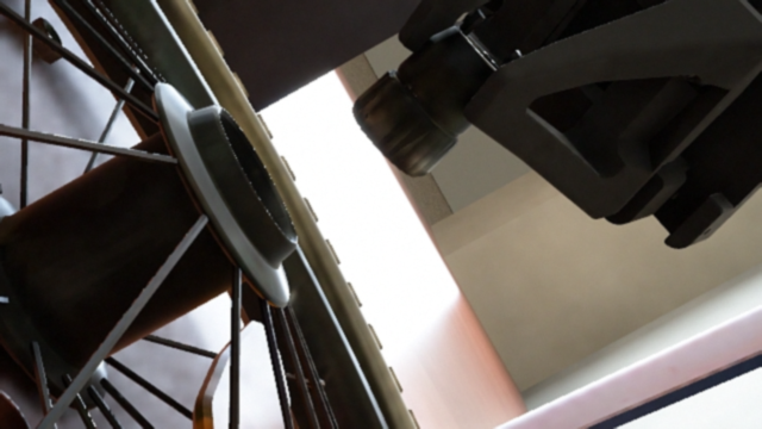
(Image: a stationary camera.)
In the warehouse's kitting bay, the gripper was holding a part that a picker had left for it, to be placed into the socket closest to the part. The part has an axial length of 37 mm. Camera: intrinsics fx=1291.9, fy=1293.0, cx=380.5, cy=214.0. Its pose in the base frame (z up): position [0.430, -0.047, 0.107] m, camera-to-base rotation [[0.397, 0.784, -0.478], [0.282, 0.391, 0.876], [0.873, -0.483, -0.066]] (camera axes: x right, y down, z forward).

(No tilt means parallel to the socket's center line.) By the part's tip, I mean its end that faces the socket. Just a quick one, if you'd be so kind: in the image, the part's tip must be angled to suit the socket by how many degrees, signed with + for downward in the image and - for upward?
-14°

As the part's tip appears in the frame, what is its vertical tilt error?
Tip tilted down

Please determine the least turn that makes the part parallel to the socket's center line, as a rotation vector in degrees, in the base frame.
[-14, 7, 0]

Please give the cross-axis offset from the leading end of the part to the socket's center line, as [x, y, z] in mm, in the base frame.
[-6.1, -5.0, 0.0]

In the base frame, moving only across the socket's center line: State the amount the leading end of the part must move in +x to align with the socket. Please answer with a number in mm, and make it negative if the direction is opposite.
-6

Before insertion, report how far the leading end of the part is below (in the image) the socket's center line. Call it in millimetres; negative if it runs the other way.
8

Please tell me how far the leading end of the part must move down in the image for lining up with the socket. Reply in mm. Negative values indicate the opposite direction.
-8

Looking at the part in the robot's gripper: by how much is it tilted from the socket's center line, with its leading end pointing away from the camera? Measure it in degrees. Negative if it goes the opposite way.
8

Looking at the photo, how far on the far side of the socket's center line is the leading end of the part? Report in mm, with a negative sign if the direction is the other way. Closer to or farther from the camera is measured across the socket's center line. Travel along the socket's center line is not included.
1

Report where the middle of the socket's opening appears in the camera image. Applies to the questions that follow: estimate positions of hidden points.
x=258, y=175

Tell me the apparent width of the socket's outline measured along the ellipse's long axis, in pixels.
147 px

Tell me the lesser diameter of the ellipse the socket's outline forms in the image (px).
20 px

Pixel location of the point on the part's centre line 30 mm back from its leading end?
x=478, y=55

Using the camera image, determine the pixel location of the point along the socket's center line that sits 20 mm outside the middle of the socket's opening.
x=333, y=133

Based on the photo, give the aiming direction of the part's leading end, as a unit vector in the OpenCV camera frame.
[-0.72, 0.66, 0.21]

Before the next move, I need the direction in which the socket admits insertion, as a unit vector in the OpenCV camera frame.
[-0.87, 0.48, 0.07]

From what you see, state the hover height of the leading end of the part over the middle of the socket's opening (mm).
29 mm

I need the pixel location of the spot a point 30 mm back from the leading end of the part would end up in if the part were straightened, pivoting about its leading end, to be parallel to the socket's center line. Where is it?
x=497, y=80

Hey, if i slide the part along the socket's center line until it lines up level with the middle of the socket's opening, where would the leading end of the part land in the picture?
x=275, y=204
